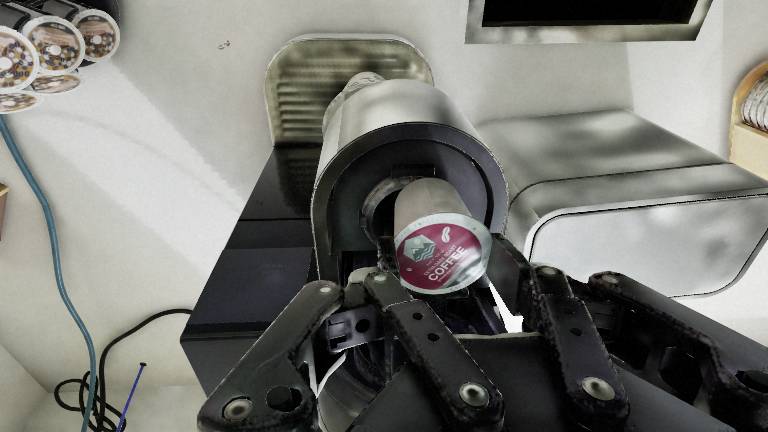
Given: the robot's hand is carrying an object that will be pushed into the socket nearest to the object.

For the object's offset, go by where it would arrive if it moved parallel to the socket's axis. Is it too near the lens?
Yes

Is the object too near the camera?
Yes

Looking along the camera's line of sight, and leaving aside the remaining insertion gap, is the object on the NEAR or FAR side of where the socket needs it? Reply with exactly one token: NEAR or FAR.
NEAR

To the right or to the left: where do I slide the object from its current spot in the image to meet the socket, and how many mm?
To the left, 11.0 mm

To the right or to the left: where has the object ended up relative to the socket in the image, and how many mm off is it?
To the right, 11.0 mm
